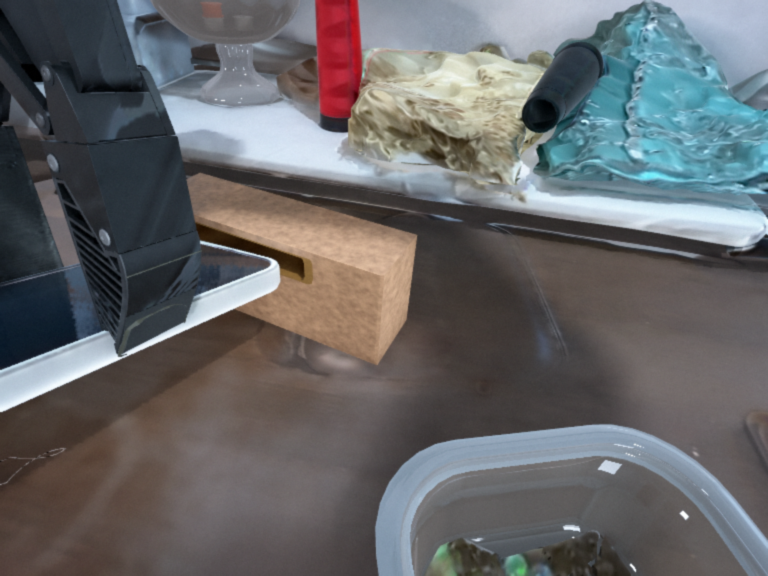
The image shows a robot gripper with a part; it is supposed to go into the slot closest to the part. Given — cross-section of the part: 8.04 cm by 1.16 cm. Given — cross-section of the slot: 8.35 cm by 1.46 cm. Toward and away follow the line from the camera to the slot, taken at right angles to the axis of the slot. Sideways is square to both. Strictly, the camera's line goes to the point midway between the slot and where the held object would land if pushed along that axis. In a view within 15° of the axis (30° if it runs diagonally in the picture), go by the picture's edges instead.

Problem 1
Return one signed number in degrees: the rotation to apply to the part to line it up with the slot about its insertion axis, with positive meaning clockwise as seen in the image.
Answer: 9

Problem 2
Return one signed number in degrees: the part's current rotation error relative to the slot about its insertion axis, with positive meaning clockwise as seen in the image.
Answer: -9

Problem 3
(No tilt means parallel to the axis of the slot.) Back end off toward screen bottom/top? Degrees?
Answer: Toward screen top, 14°

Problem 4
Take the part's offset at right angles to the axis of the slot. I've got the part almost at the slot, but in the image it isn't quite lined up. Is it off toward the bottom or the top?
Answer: bottom
